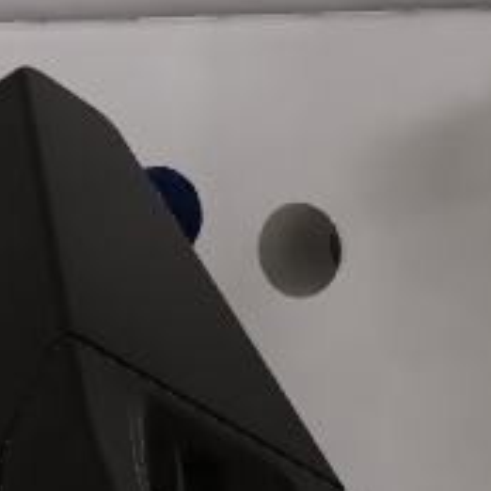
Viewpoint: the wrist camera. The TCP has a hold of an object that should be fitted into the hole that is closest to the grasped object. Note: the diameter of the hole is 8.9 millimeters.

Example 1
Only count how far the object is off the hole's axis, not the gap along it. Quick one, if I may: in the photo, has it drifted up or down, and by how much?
Up, 4.5 mm
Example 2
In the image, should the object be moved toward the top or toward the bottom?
Bottom
